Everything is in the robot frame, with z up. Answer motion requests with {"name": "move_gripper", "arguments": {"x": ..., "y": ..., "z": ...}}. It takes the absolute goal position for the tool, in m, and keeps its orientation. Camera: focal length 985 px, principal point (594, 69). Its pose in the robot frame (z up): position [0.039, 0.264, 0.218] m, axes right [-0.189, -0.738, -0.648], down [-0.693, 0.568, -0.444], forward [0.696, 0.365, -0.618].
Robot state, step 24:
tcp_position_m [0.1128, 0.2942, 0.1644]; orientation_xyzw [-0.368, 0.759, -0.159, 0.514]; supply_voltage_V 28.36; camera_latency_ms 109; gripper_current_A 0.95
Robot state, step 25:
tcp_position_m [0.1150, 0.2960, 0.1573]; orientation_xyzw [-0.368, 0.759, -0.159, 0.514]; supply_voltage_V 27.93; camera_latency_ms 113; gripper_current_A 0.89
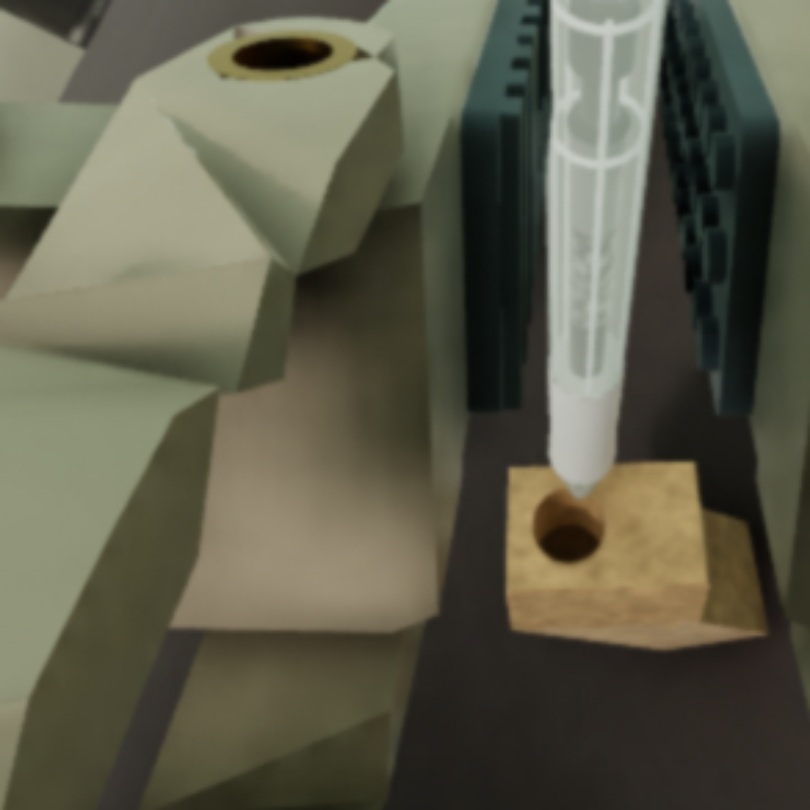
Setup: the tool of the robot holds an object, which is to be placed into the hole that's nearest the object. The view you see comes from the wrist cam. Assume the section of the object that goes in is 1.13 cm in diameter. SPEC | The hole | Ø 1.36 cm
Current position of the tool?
[0.1150, 0.2960, 0.1573]

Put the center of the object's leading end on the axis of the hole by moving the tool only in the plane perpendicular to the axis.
{"name": "move_gripper", "arguments": {"x": 0.1090, "y": 0.2984, "z": 0.1595}}

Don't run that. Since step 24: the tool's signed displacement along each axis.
[0.0022, 0.0018, -0.0071]
